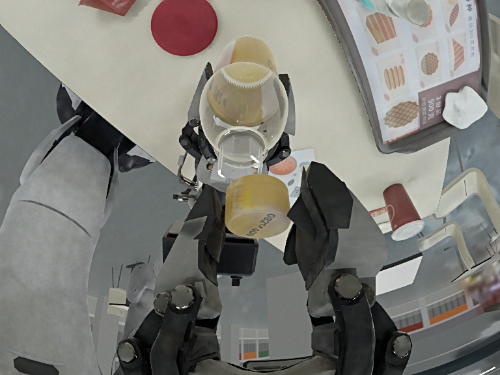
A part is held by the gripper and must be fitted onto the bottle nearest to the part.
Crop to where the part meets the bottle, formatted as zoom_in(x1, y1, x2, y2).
zoom_in(170, 100, 330, 260)
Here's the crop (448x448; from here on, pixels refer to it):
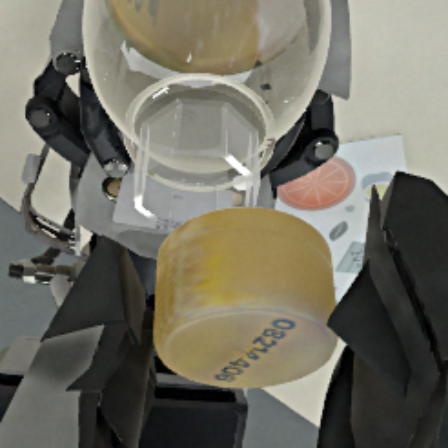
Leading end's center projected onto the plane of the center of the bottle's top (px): (243, 200)
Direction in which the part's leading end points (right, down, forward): [0.00, -0.79, 0.61]
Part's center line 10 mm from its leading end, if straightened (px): (245, 313)
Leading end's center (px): (244, 262)
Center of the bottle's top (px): (195, 195)

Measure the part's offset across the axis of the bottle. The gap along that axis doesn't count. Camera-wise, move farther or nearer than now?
Nearer

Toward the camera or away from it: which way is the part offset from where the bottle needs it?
Away
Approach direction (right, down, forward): [0.00, -0.78, 0.62]
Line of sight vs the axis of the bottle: 47°

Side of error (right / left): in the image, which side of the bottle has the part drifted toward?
Right
